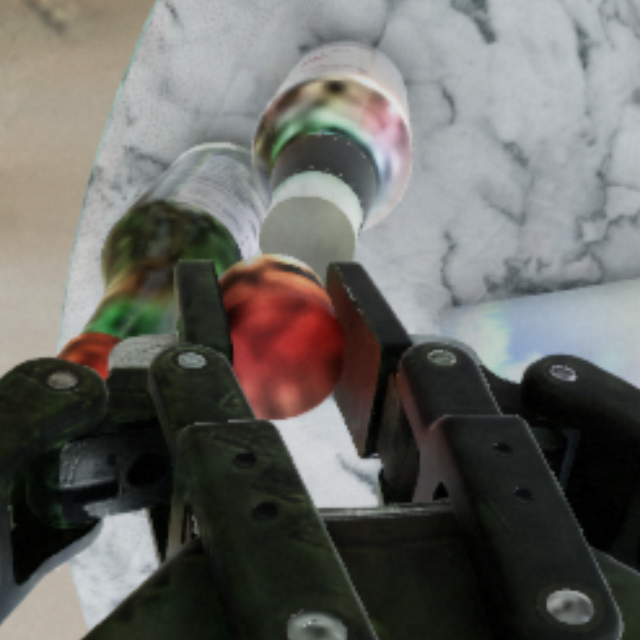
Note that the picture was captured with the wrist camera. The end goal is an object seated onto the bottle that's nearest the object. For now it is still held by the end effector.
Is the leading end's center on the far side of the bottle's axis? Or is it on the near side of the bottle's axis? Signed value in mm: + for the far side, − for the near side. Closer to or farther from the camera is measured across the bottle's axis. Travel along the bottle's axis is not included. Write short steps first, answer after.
Leading end at (265, 313), bottle at (307, 242)
Gap along the axis ≈ 21.9 mm
Pushed straight on, it lands at (280, 272)
Its miss has a component of 36.6 px to the far side
Scale that way ≈ 4.32 px/mm
Offset = 36.6 / 4.32 = 8.5 mm
So: +8.5
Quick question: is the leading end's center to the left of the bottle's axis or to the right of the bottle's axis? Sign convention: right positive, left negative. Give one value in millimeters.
-3.6
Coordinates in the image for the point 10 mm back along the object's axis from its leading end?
(273, 335)
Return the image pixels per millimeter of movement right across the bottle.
4.6
